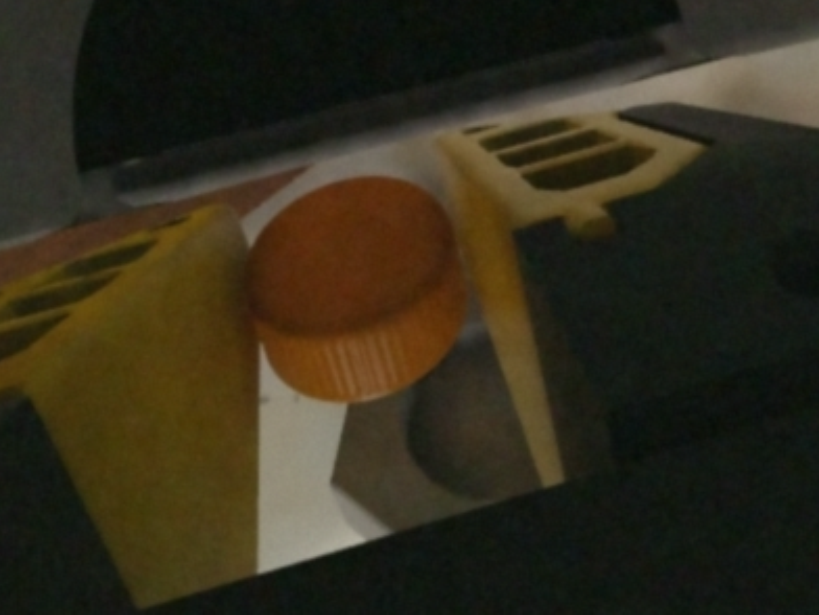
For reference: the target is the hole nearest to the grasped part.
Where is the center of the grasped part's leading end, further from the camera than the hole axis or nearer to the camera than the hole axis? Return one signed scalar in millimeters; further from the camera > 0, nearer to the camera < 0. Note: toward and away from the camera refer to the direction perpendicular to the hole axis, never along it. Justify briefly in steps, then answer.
Leading end at (366, 307), hole at (489, 401)
Gap along the axis ≈ 33.4 mm
Pushed straight in, it lands at (406, 435)
Its miss has a component of 6.5 px nearer to the camera
Scale that way ≈ 5.72 px/mm
Offset = 6.5 / 5.72 = 1.1 mm
=> -1.1
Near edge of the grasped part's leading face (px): (382, 398)
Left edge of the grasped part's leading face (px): (263, 338)
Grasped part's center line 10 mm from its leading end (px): (350, 257)
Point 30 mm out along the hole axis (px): (466, 286)
